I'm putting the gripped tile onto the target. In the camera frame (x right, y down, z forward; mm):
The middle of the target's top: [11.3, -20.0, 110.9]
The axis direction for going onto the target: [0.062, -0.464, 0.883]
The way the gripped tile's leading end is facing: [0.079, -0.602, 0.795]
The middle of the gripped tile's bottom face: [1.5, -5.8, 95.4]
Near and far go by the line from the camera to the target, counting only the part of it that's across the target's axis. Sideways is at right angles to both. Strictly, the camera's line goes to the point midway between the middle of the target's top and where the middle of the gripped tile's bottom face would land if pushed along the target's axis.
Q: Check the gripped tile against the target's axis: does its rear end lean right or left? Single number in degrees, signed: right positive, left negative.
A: -1

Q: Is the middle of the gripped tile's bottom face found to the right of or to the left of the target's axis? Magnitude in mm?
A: Left, 9 mm

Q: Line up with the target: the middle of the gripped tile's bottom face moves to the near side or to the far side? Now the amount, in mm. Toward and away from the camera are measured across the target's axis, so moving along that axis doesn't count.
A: Near side, 5 mm

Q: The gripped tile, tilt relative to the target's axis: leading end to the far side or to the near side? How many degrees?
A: Near side, 9°
